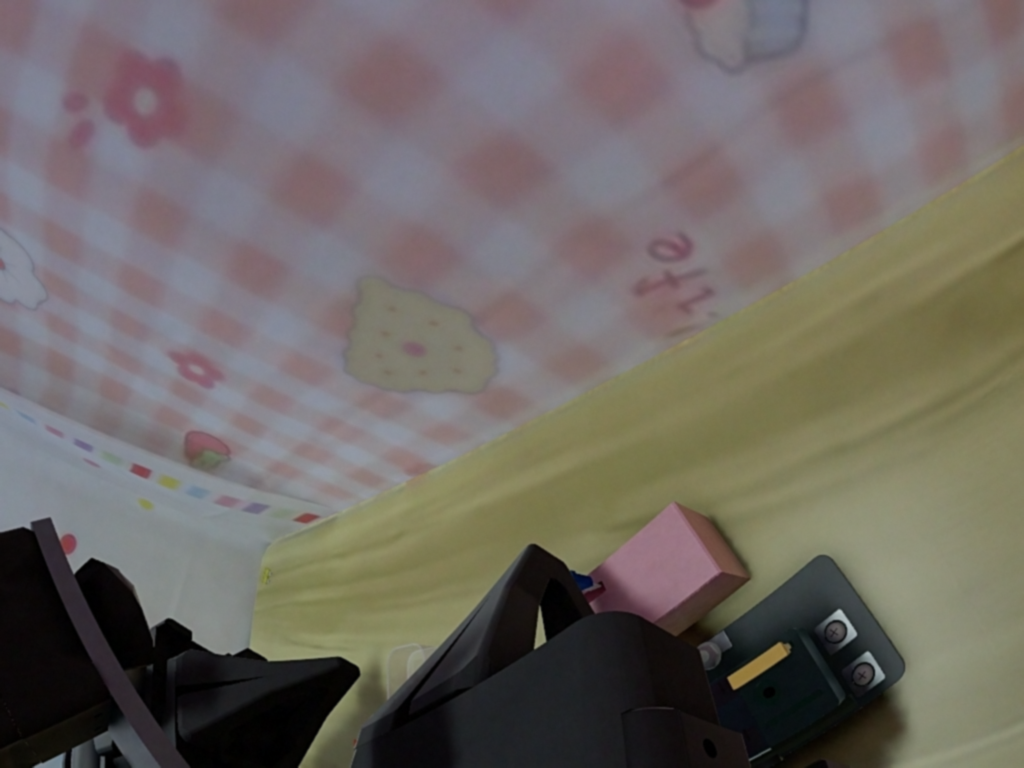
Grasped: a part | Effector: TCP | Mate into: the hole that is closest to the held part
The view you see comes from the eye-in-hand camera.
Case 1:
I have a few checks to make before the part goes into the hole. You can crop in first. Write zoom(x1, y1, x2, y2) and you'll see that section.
zoom(510, 540, 610, 640)
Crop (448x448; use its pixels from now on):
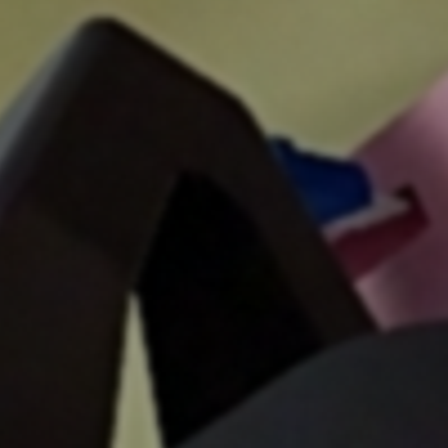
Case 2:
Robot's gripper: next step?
Twist the part 15° anticlockwise, as seen from its rear end. Move the part 2.9 mm toward the bottom of the picture. Then slide it straight in.
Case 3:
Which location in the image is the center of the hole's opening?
(332, 271)
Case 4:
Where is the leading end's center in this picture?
(337, 234)
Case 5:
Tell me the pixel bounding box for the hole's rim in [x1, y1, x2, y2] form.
[238, 181, 432, 356]
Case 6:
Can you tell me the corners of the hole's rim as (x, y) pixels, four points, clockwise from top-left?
(238, 313), (409, 181), (432, 224), (257, 356)
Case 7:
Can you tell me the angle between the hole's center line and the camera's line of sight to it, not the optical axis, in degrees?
38°
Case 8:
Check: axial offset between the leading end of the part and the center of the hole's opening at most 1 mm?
yes
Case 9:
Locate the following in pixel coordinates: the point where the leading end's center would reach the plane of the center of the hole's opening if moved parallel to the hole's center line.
(338, 234)
